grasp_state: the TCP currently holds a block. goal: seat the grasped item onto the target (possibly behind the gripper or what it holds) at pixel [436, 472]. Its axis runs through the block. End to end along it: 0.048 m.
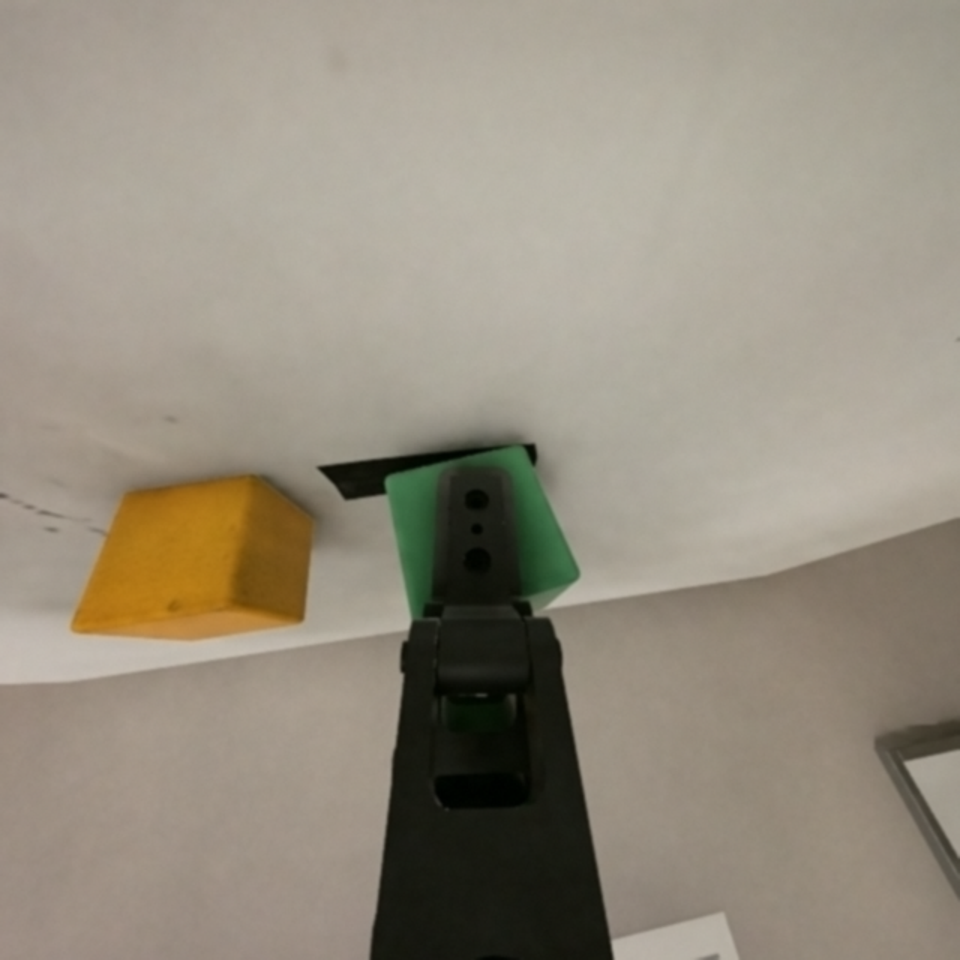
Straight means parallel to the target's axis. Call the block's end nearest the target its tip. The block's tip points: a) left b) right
a

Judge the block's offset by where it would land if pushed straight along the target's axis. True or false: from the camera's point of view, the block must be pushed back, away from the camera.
True

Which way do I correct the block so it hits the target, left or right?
left

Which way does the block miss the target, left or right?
right

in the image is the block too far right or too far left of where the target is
too far right
